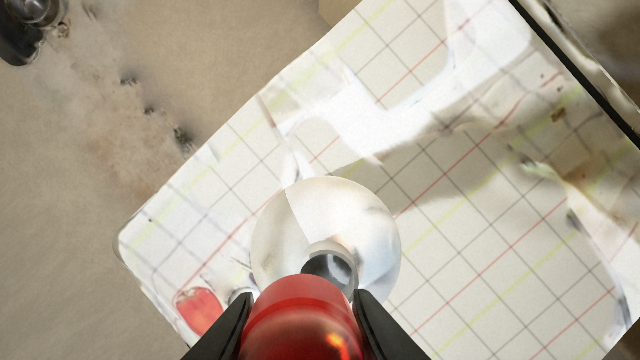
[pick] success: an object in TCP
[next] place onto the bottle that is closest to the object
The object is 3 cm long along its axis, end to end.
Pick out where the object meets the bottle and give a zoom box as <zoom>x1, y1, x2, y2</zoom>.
<zoom>210, 180, 390, 360</zoom>
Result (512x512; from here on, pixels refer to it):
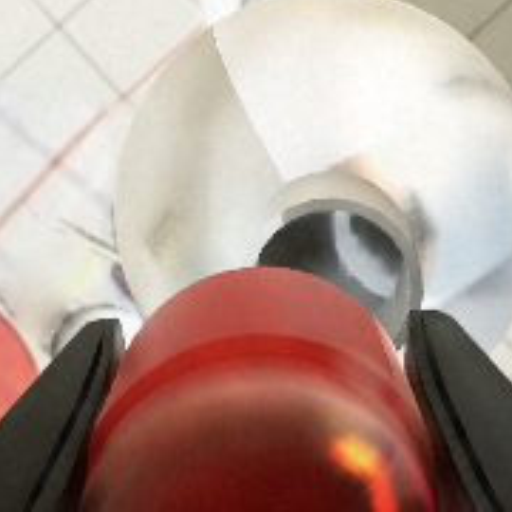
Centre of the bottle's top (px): (330, 289)
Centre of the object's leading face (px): (261, 408)
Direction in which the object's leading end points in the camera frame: [-0.05, 0.02, 1.00]
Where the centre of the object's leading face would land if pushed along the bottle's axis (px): (274, 317)

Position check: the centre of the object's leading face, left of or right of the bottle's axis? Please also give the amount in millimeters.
Left, 6.5 mm

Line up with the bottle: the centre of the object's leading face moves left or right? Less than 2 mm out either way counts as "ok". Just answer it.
Right

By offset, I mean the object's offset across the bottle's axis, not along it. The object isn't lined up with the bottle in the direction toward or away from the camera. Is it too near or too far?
Too far

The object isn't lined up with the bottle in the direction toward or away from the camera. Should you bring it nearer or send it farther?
Nearer
